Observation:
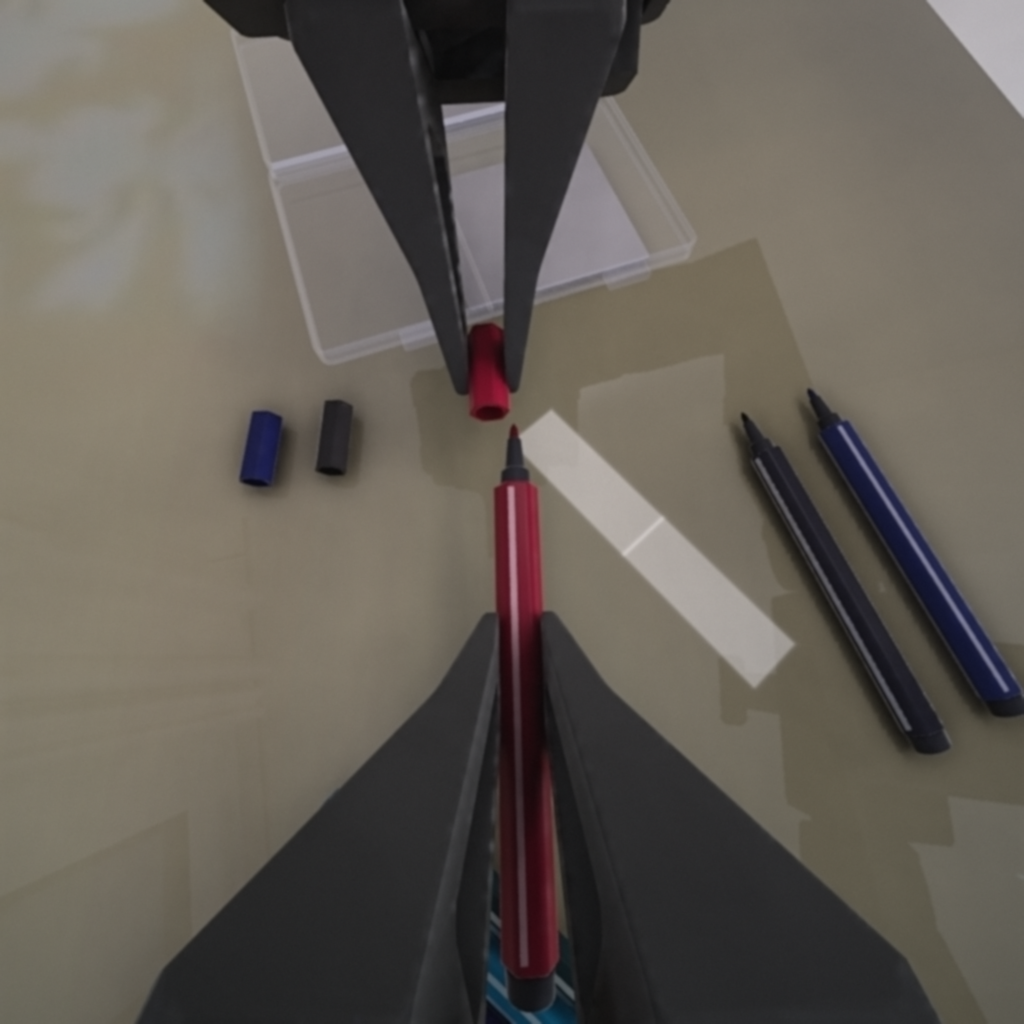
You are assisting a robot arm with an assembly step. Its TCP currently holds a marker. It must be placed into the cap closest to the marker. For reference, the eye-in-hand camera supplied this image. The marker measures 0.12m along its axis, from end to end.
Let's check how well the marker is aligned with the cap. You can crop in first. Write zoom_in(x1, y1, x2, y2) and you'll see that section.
zoom_in(330, 310, 590, 570)
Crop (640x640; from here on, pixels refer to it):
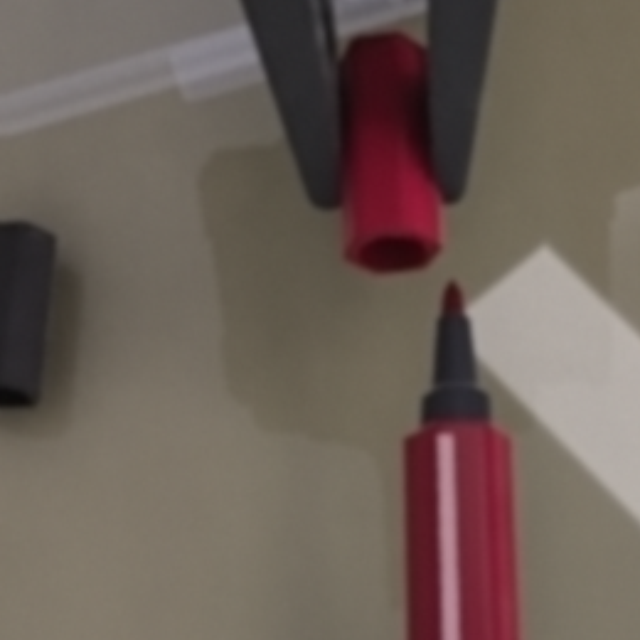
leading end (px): (452, 279)
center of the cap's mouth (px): (392, 254)
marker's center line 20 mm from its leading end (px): (457, 460)
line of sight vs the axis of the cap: 62 deg
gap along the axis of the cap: 8 mm
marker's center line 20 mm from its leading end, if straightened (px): (462, 459)
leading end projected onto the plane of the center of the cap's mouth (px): (448, 214)

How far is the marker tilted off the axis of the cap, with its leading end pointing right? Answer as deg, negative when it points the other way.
1

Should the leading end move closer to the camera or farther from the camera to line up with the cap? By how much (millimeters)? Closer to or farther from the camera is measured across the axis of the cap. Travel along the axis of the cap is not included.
8 mm farther
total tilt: 1 deg
